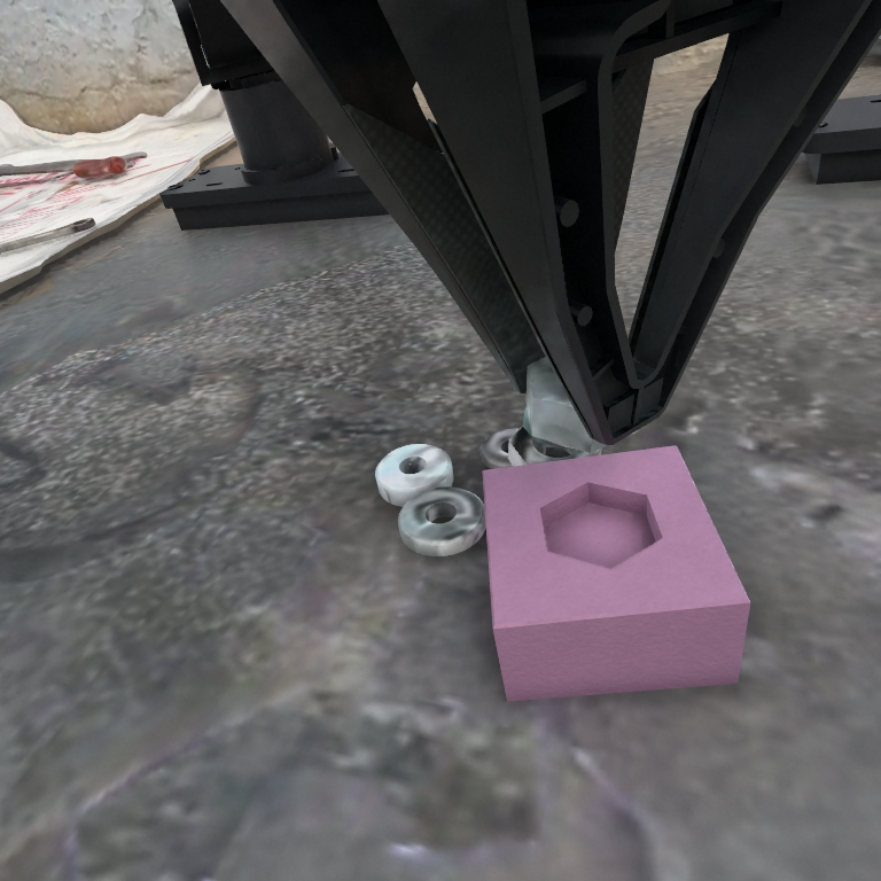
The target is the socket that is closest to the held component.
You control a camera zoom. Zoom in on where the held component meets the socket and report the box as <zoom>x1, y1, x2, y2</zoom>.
<zoom>450, 320, 720, 590</zoom>
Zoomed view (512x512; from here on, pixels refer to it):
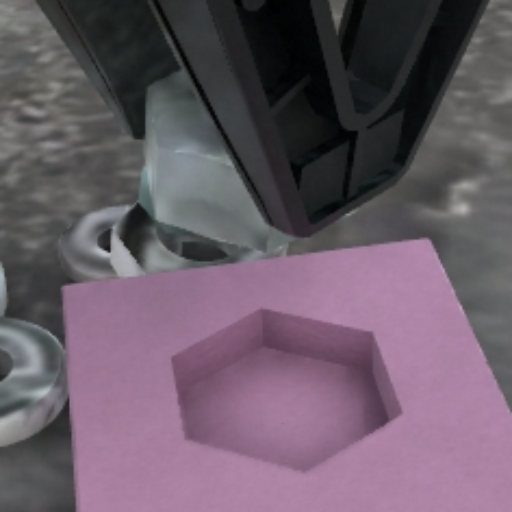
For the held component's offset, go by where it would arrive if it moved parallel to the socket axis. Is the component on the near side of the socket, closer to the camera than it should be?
No
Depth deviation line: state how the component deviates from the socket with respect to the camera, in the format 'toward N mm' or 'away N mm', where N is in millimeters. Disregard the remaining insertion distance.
away 3.0 mm
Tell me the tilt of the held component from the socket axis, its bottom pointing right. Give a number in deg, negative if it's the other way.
-7
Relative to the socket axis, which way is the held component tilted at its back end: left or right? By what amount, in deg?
7° right
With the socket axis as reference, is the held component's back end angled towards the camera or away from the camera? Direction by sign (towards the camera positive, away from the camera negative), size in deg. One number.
1
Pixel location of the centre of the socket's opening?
(281, 384)
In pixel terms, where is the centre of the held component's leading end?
(246, 187)
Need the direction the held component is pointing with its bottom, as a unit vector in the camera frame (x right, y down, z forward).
[0.06, 0.78, 0.62]
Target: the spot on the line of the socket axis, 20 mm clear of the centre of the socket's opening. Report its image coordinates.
(274, 235)
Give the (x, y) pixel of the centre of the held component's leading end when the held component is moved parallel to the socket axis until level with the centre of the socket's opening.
(256, 365)
